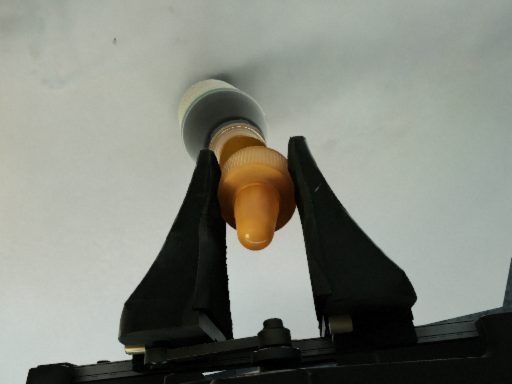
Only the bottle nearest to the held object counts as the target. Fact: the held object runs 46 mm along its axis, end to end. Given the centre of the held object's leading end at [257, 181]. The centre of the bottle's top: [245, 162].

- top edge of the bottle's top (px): [245, 136]
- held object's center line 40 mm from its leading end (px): [255, 230]
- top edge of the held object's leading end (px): [257, 145]
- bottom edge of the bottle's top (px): [245, 186]
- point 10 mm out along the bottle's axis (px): [249, 168]
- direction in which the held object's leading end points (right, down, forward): [0.02, -0.42, 0.91]
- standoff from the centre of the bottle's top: 30 mm
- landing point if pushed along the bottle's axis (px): [244, 161]
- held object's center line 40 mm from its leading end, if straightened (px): [284, 221]
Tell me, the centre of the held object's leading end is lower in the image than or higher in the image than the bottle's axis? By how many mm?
0 mm
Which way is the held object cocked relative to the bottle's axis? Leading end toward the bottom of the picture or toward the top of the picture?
up
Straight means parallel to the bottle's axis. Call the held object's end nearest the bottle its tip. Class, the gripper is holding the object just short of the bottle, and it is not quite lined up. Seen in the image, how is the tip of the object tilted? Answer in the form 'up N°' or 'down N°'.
up 4°
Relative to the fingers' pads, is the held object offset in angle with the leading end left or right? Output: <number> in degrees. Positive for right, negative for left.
1
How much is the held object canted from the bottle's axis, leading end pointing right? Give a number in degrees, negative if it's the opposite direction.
13
